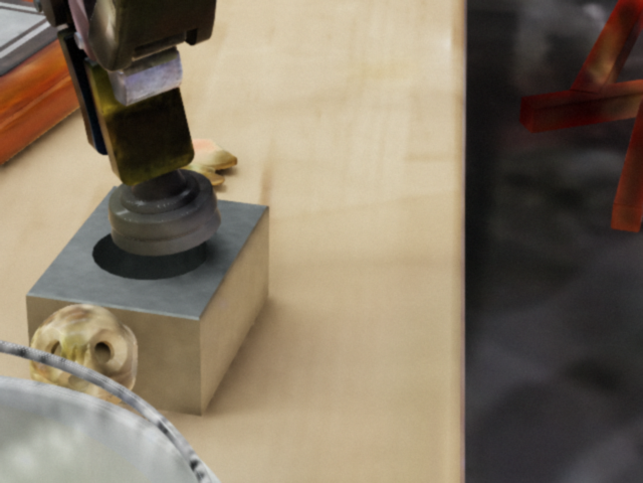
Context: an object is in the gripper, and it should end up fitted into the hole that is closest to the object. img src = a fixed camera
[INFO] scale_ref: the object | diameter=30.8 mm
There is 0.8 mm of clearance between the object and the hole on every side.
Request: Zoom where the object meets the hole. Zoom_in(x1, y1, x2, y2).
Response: zoom_in(30, 80, 290, 340)
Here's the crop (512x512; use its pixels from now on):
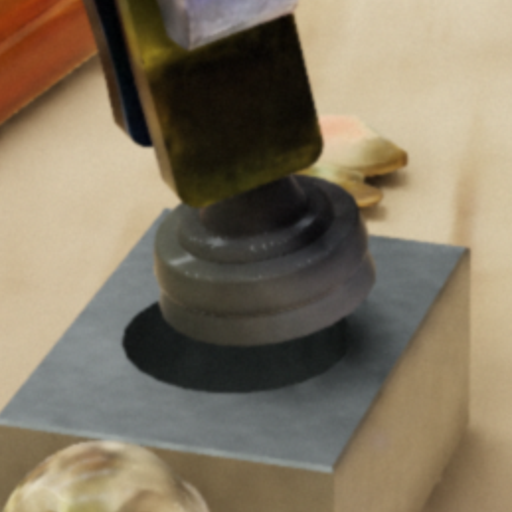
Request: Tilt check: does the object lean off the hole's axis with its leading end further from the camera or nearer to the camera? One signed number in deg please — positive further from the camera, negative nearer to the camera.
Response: 4
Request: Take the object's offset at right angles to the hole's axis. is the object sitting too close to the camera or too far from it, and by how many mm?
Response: too far from the camera, 1.2 mm
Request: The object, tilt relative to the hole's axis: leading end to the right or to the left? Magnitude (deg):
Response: right, 8 degrees
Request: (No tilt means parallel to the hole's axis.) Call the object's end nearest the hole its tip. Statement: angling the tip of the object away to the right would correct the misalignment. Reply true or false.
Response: false
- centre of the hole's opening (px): [237, 337]
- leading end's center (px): [268, 286]
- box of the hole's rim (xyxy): [121, 284, 352, 393]
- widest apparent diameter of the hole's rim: 231 px
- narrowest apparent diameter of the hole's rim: 109 px
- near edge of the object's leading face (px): [271, 344]
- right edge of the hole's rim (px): [352, 334]
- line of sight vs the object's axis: 59 degrees
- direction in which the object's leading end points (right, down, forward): [0.11, 0.84, 0.53]
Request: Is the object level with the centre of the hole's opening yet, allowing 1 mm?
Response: no
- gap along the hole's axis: 7.4 mm
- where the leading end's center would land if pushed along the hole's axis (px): [269, 332]
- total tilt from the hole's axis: 9 degrees
